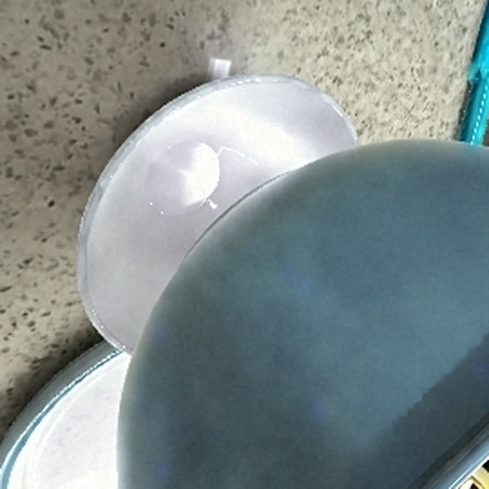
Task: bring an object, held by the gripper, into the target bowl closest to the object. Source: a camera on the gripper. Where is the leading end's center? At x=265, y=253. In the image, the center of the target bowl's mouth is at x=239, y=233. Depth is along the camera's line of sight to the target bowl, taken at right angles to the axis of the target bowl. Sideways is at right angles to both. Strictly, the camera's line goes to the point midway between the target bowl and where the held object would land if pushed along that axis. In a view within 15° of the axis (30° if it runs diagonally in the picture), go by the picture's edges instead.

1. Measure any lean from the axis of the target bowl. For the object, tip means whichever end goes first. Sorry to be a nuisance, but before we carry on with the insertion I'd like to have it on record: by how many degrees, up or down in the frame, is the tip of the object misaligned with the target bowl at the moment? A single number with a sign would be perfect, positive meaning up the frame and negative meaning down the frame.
+6°
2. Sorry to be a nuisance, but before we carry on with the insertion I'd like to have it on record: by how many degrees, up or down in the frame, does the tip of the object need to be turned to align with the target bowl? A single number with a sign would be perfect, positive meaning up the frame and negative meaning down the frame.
-6°
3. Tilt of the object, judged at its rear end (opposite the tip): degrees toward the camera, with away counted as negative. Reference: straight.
-17°
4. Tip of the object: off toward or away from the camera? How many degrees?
Toward, 17°
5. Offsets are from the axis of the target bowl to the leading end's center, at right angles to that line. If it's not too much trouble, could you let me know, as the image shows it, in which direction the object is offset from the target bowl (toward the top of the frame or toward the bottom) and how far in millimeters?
Toward the top of the frame, 1 mm
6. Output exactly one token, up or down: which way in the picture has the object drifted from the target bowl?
up
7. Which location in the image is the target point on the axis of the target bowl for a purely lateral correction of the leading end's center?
x=269, y=262
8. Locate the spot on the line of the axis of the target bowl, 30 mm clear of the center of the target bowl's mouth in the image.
x=282, y=274
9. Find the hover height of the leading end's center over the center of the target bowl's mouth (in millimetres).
22
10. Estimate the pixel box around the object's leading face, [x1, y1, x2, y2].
[164, 161, 350, 332]
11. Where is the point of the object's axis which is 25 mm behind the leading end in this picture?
x=309, y=305
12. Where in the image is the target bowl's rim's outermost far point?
x=306, y=296
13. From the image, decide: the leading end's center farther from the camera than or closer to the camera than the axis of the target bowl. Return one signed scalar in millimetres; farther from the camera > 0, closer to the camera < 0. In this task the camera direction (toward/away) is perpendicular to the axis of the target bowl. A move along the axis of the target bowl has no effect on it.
-5
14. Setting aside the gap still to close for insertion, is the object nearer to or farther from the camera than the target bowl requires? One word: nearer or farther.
nearer
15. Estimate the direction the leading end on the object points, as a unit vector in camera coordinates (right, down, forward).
[-0.57, -0.60, 0.57]
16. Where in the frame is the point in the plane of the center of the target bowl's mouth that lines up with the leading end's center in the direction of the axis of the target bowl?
x=234, y=224
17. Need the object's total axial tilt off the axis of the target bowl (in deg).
18
